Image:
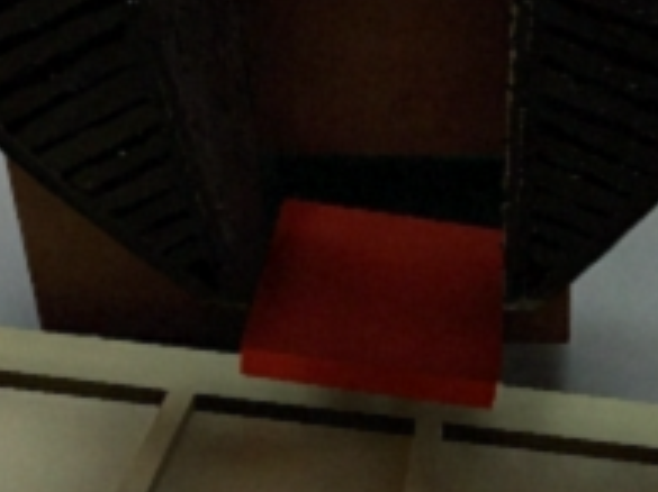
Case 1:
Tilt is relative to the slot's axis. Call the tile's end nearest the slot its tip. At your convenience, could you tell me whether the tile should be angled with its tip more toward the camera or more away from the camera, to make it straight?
Away

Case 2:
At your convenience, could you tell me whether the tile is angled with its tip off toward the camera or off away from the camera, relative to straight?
Toward

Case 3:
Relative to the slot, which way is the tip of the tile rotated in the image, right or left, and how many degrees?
Left, 4 degrees

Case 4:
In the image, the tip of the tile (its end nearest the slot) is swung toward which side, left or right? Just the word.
left

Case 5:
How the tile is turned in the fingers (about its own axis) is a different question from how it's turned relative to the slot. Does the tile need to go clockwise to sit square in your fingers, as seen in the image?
No

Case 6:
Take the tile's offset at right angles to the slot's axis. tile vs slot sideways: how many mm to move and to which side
3 mm, left

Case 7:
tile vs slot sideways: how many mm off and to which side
3 mm, right

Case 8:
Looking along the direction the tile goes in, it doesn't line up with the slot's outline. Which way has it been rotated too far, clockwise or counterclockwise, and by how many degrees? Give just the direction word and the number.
clockwise 10

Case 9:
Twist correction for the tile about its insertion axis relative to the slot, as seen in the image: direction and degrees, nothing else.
counterclockwise 10°

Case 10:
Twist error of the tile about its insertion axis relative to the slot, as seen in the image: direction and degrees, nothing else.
clockwise 10°
